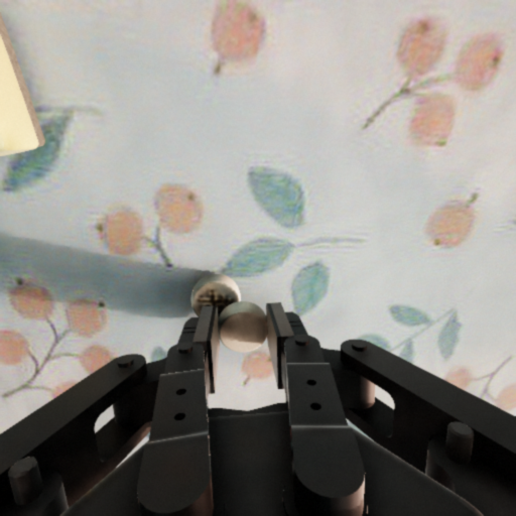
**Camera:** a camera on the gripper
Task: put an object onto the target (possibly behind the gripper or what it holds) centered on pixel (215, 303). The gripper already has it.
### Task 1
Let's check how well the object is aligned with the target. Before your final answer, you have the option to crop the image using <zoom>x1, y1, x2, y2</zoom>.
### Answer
<zoom>160, 220, 330, 390</zoom>
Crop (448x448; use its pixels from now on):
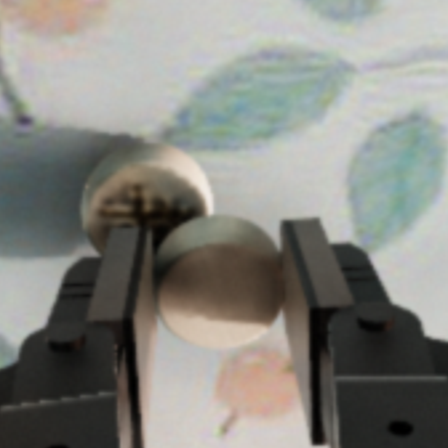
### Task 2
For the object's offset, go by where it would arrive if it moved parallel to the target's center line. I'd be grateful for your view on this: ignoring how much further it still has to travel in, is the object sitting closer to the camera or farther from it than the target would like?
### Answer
farther
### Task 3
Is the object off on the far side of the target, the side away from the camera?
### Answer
Yes
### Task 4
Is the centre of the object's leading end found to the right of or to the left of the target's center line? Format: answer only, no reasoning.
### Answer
Right
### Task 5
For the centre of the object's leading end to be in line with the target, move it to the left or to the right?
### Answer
Left
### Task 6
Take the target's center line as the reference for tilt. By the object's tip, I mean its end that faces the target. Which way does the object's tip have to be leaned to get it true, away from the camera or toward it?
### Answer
Away
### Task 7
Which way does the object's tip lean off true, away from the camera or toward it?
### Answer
Toward
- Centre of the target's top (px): (146,220)
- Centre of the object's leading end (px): (217,265)
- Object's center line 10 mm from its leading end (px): (219,298)
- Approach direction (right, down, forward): [-0.07, -0.35, 0.93]
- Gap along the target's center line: 2.1 mm
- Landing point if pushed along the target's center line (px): (217,260)
